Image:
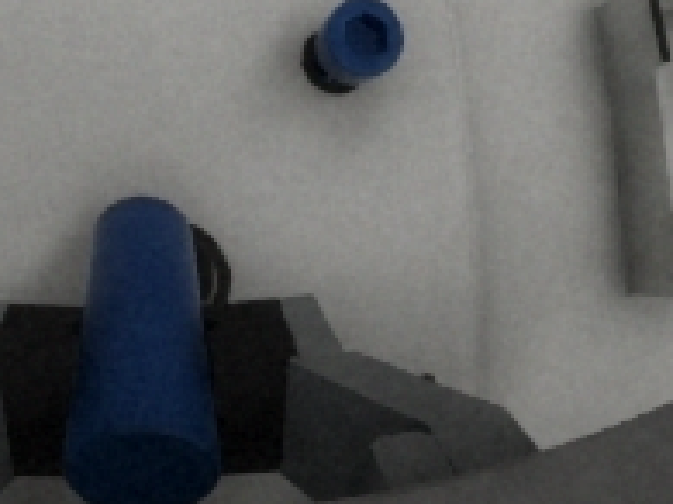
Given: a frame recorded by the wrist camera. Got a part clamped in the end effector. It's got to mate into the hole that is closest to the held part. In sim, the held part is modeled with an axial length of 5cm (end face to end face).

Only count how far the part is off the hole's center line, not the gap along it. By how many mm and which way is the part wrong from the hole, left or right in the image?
4.1 mm left
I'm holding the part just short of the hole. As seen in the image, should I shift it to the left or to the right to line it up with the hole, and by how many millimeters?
To the right, 4.1 mm
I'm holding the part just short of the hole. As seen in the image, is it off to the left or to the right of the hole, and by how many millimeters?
To the left, 4.1 mm
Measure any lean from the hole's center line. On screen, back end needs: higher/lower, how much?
Higher, 28°
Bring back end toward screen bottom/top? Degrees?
Toward screen top, 28°
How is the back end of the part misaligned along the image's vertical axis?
Tilted down
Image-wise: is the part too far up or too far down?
Too far up
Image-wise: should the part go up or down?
Down
